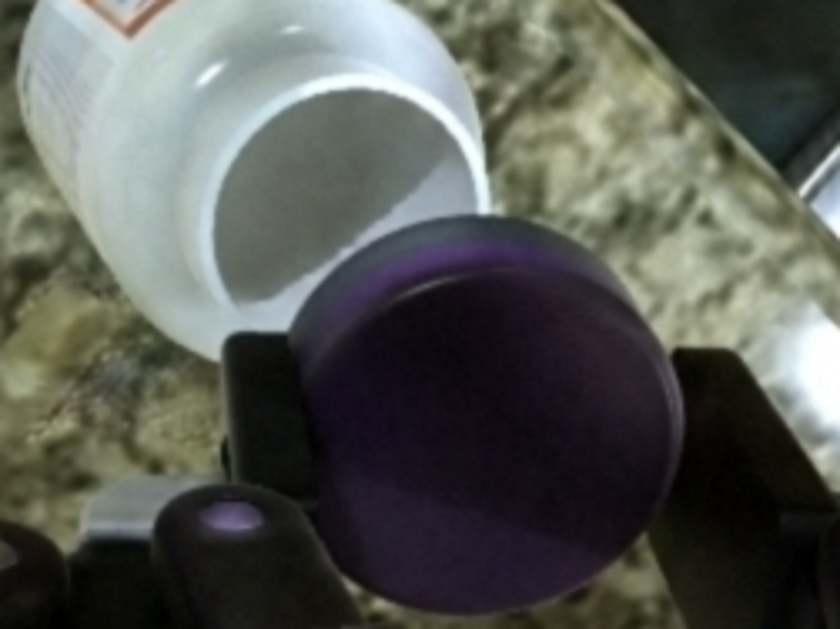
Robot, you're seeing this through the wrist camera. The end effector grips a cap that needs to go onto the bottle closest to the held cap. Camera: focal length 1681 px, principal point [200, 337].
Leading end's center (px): [461, 390]
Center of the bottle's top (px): [347, 225]
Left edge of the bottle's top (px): [197, 234]
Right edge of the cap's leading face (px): [649, 392]
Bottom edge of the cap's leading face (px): [449, 552]
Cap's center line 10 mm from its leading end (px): [478, 435]
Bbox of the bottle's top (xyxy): [200, 75, 491, 368]
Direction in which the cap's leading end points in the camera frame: [-0.02, -0.42, 0.91]
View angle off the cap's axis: 28 deg
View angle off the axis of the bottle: 23 deg
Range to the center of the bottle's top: 18.9 cm
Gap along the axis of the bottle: 20 mm
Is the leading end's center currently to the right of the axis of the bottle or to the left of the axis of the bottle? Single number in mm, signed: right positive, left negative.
7
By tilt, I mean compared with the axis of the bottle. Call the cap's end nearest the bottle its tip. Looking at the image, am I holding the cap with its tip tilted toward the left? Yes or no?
No
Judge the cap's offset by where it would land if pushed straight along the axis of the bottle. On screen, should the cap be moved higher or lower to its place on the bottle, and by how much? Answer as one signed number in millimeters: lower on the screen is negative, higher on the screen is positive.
+13 mm
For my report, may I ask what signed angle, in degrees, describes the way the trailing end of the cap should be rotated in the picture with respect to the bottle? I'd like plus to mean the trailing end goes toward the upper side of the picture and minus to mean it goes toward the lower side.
+6°
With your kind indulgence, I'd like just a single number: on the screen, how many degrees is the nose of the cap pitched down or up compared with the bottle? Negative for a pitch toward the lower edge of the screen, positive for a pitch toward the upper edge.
+6°
